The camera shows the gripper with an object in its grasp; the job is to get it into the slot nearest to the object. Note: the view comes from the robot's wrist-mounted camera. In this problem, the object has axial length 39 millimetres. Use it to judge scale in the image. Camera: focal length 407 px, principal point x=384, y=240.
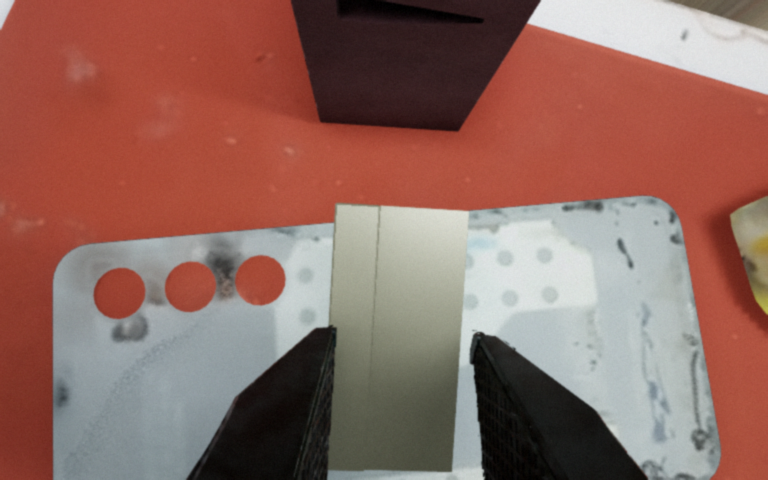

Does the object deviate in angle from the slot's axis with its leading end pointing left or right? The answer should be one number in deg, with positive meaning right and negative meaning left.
1
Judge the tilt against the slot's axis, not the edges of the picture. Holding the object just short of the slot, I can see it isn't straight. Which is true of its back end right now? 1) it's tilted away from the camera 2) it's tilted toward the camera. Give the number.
1
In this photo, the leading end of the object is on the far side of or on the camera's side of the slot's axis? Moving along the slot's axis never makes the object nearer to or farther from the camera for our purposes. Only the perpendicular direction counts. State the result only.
camera's side
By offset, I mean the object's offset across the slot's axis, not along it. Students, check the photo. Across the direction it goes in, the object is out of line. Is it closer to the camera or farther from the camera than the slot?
Closer
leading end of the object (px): x=402, y=206
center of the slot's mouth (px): x=410, y=15
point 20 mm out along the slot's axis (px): x=405, y=137
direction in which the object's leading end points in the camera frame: [0.06, -1.00, -0.03]
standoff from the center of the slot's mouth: 31.1 mm
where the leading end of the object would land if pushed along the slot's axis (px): x=410, y=8
